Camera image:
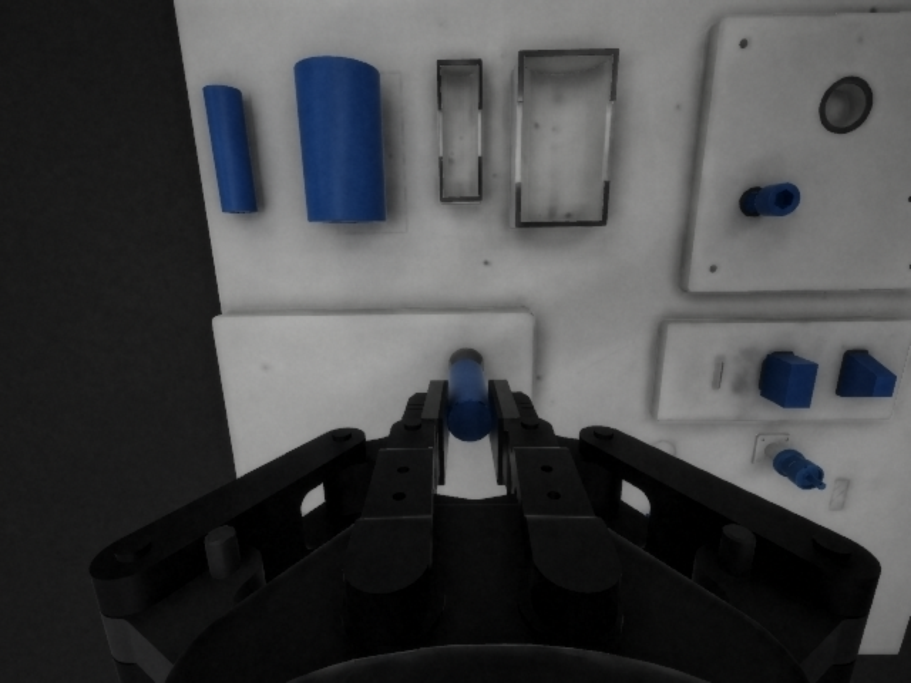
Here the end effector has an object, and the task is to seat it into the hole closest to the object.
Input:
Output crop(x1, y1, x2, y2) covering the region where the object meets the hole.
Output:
crop(390, 300, 540, 450)
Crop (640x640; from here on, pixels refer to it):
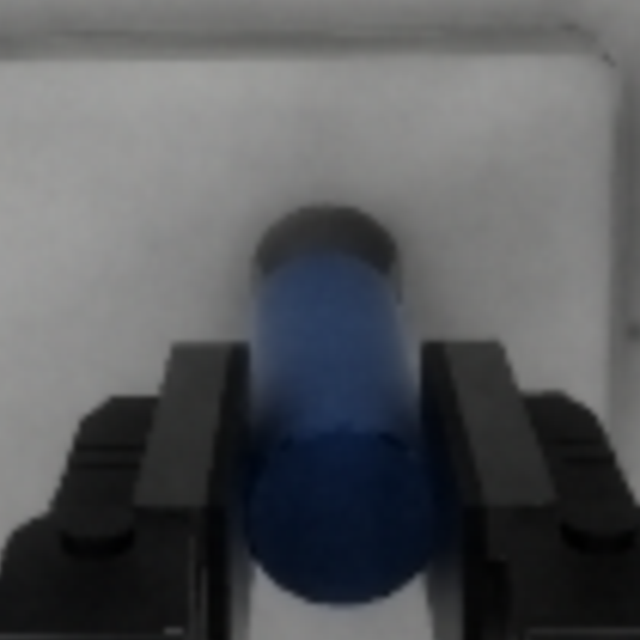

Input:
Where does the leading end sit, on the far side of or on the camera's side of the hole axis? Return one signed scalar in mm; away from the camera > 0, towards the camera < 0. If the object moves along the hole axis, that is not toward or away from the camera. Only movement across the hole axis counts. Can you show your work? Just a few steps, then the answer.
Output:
Leading end at [325, 321], hole at [326, 277]
Gap along the axis ≈ 8.2 mm
Pushed straight in, it lands at [324, 297]
Its miss has a component of 19.5 px away from the camera
Scale that way ≈ 8.55 px/mm
Offset = 19.5 / 8.55 = 2.3 mm
Answer: 2.3

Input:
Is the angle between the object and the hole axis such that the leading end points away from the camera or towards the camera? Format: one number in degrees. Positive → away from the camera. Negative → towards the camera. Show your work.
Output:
Leading end at [325, 321]
50 mm back along its center line: [334, 517]
If it were straight, that would be at [333, 524]
The difference has a component of 6.8 px towards the camera
At about 11.41 px/mm, that's 6.8 / 11.41 = 0.6 mm
Its back end leans asin(0.6 / 50) = 1° that way, so its leading end points away from the camera
Answer: 1

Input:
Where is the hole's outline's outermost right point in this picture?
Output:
[402, 274]

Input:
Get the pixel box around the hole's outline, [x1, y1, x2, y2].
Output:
[251, 204, 402, 349]

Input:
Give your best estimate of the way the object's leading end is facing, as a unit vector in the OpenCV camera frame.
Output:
[0.01, -0.24, 0.97]

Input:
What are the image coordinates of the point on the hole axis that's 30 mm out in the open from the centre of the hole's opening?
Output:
[330, 373]

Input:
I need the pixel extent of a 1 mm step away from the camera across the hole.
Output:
8.6
